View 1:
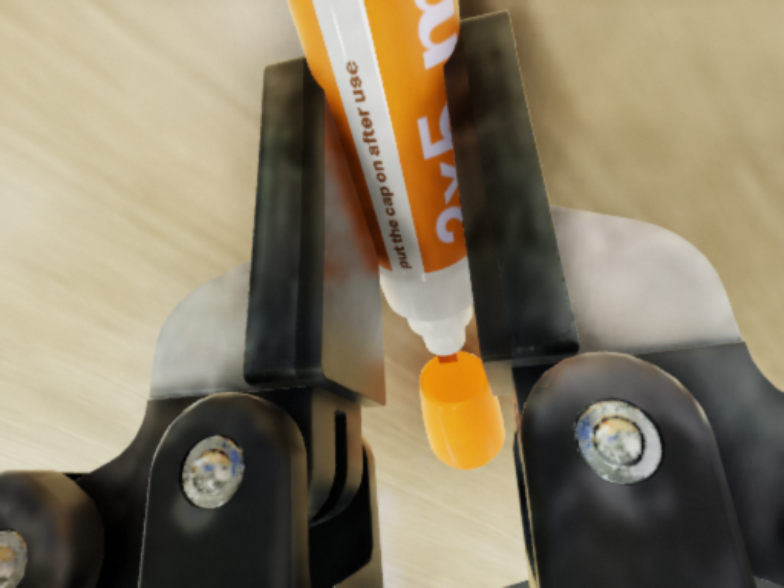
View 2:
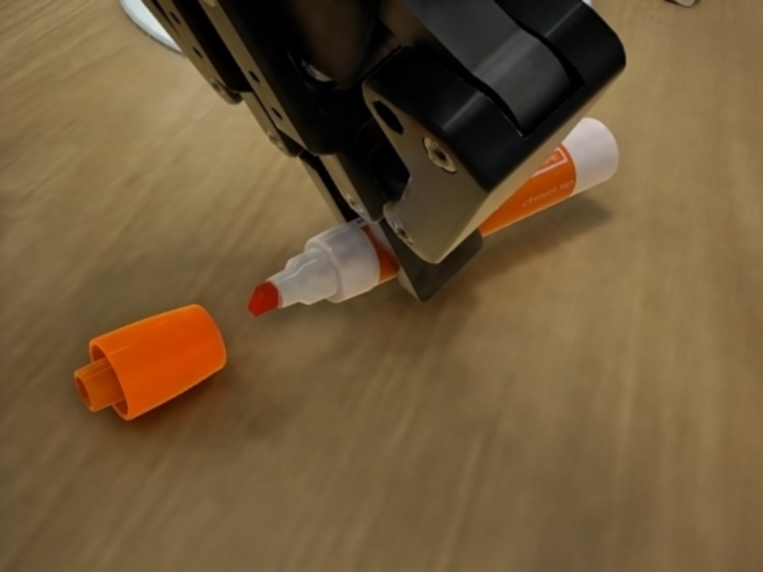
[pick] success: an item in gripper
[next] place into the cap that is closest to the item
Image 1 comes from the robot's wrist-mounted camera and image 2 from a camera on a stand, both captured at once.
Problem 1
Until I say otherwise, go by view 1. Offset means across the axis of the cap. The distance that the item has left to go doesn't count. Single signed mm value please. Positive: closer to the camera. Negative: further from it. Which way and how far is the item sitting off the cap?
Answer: 3.1
